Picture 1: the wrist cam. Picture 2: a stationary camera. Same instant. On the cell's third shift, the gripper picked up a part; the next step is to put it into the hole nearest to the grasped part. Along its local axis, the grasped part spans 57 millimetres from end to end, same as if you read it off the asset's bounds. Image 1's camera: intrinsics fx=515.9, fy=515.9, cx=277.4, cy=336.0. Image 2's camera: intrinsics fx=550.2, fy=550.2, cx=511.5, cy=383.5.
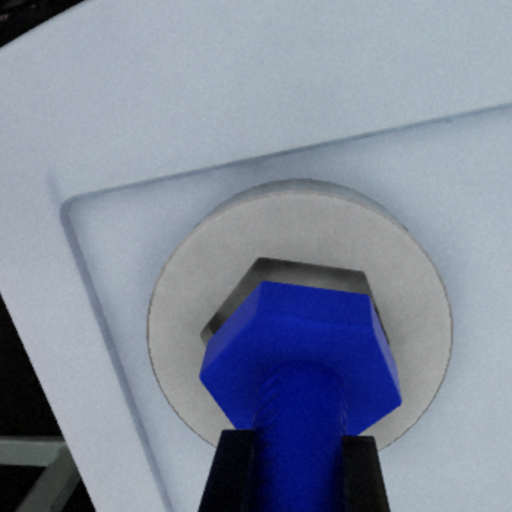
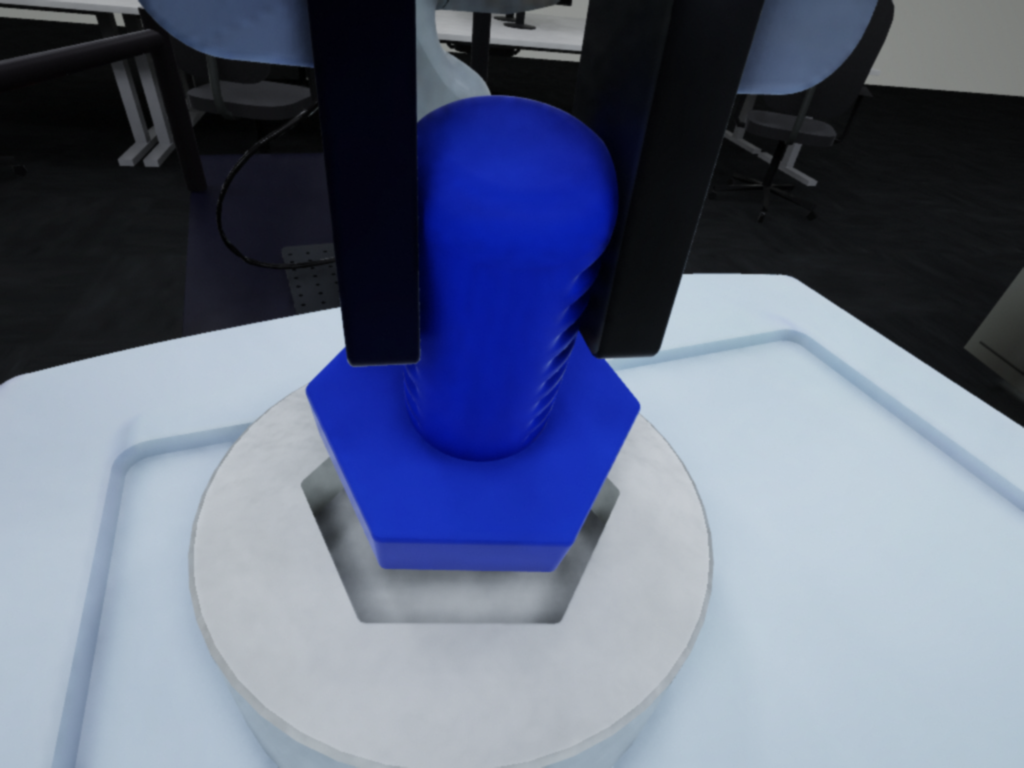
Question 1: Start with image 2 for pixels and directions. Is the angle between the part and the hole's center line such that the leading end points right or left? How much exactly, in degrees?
1° left

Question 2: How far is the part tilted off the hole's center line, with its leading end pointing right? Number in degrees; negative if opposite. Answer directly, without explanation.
-1

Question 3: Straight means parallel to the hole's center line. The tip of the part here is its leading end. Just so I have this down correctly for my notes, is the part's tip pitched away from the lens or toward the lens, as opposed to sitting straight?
Away

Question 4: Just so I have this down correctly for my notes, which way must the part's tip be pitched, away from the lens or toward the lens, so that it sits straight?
Toward

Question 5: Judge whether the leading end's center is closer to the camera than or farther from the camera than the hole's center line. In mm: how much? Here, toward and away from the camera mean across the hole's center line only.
3 mm farther
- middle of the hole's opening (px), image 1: (297, 348)
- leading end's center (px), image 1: (302, 353)
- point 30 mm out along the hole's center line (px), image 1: (296, 400)
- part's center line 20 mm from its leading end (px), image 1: (299, 409)
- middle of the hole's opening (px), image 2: (464, 487)
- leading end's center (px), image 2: (472, 439)
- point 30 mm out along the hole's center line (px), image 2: (473, 353)
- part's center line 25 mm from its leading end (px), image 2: (484, 353)
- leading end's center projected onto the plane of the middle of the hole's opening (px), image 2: (470, 475)
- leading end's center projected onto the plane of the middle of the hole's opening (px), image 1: (302, 339)

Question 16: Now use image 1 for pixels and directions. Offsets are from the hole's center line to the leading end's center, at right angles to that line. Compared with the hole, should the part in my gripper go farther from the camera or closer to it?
It should go farther from the camera.

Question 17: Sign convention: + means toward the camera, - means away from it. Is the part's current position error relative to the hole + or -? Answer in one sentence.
The error is +.

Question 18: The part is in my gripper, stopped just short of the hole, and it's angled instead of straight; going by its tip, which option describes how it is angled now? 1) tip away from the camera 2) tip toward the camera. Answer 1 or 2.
2

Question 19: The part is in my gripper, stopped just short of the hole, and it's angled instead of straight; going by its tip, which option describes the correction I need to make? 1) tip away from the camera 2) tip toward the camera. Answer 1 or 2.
1

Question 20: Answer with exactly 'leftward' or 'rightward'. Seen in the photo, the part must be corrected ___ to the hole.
leftward

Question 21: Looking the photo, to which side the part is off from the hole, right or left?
Right
